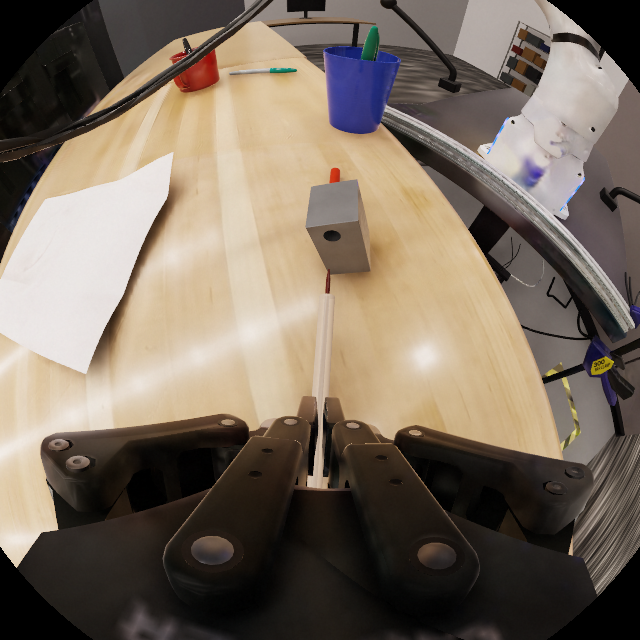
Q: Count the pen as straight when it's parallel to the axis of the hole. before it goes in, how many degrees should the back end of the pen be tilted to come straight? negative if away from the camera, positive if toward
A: +5°

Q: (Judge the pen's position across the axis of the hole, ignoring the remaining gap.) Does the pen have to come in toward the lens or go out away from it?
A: in

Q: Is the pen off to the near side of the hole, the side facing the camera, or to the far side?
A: far

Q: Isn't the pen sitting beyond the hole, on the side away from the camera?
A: Yes
